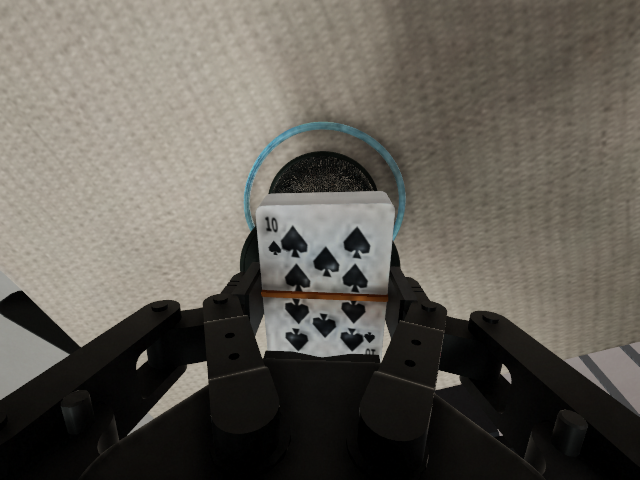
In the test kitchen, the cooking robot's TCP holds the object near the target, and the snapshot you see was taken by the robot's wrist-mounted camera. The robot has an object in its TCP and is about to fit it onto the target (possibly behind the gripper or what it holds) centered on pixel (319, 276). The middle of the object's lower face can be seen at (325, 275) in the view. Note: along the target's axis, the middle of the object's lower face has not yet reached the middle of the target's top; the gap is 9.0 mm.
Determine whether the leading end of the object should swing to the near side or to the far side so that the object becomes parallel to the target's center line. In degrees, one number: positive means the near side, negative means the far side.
4.9
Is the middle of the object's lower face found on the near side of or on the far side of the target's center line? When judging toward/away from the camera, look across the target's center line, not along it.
near side
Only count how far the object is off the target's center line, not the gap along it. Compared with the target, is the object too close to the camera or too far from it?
Too close
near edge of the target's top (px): (323, 201)
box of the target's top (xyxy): [239, 201, 400, 335]
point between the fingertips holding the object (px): (324, 285)
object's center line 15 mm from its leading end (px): (325, 291)
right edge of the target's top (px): (400, 282)
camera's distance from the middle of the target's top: 17.1 cm
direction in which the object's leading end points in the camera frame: [0.04, -0.40, 0.91]
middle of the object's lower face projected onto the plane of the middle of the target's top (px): (326, 265)
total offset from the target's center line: 8.3 mm
